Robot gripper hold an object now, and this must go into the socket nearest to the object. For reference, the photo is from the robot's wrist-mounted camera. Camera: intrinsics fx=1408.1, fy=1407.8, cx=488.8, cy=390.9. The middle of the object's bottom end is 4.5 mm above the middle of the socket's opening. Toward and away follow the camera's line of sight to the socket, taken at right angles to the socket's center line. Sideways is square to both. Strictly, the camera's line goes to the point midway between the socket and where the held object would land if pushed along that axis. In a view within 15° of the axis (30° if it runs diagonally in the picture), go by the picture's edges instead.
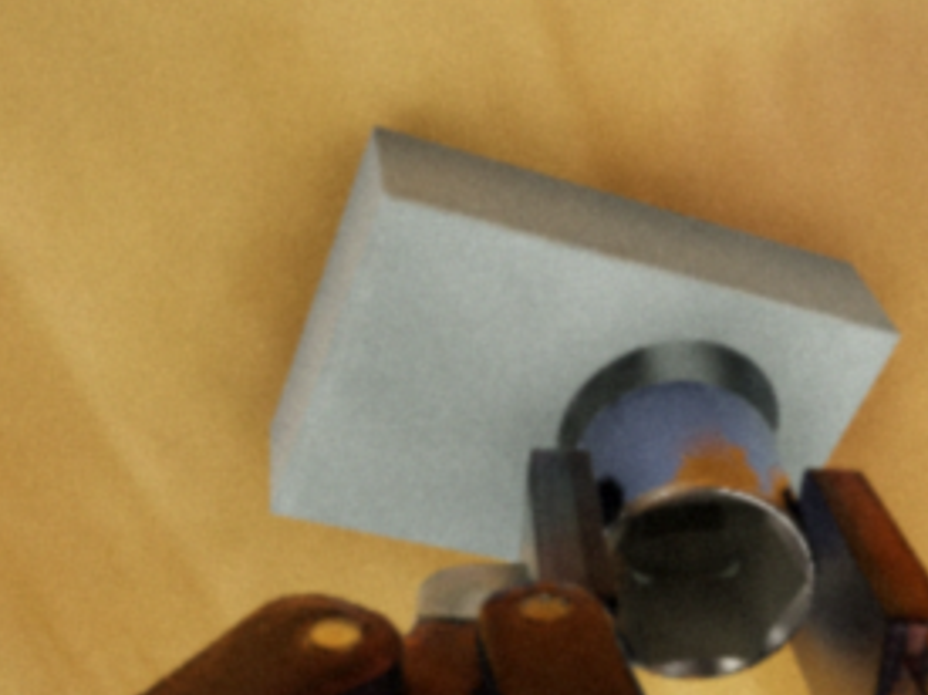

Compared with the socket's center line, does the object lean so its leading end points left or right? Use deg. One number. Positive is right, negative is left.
5

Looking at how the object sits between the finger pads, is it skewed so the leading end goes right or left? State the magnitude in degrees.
right, 1 degree

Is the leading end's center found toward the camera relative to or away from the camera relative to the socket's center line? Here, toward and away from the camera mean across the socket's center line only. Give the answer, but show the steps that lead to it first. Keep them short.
Leading end at [673, 466], socket at [668, 435]
Gap along the axis ≈ 4.5 mm
Pushed straight in, it lands at [666, 445]
Its miss has a component of 8.5 px away from the camera
Scale that way ≈ 5.83 px/mm
Offset = 8.5 / 5.83 = 1.5 mm
So: away

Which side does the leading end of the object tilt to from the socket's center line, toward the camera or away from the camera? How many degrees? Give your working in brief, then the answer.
Leading end at [673, 466]
20 mm back along its center line: [691, 550]
If it were straight, that would be at [713, 566]
The difference has a component of 20.4 px toward the camera
At about 6.13 px/mm, that's 20.4 / 6.13 = 3.3 mm
Its tail end leans asin(3.3 / 20) = 9° that way, so its leading end points away from the camera
So: away, 9 degrees

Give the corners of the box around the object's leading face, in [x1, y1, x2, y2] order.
[572, 375, 775, 551]

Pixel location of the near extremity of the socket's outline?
[635, 349]

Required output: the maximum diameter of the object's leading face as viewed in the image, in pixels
205 px

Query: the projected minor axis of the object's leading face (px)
174 px

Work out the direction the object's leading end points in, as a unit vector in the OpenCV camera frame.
[0.01, -0.46, 0.89]
